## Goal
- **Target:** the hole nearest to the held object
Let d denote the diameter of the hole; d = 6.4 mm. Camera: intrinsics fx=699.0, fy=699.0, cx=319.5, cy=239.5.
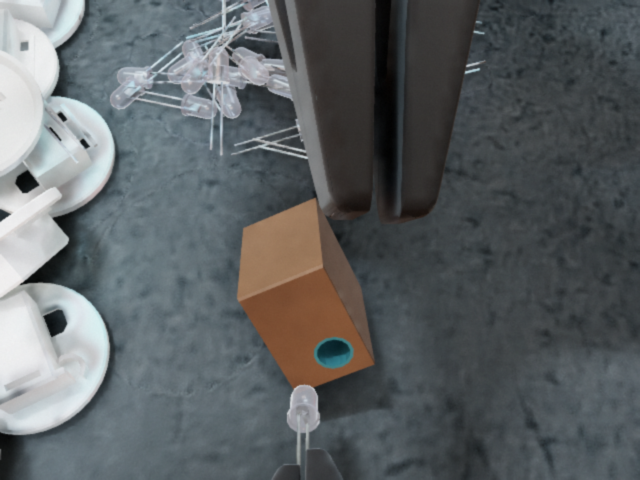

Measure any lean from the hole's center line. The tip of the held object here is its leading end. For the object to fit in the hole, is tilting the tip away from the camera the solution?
No
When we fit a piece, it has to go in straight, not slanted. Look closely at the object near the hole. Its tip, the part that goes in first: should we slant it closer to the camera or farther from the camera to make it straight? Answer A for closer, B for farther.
A
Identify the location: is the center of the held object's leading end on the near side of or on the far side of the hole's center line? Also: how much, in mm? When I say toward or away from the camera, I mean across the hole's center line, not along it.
Far side, 2.4 mm
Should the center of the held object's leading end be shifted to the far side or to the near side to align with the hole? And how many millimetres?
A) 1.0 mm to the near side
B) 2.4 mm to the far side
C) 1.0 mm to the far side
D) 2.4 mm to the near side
D
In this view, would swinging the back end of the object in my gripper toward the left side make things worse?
Yes
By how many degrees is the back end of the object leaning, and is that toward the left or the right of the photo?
2.9°, toward the left.
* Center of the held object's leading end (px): (304, 390)
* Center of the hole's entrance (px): (333, 353)
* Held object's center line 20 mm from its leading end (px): (301, 464)
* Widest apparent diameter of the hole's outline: 33 px
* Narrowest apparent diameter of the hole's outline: 26 px
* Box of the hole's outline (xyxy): [317, 339, 350, 365]
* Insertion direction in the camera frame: [-0.05, -0.50, 0.86]
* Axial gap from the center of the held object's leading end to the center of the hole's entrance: 7.1 mm
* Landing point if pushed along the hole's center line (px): (303, 365)
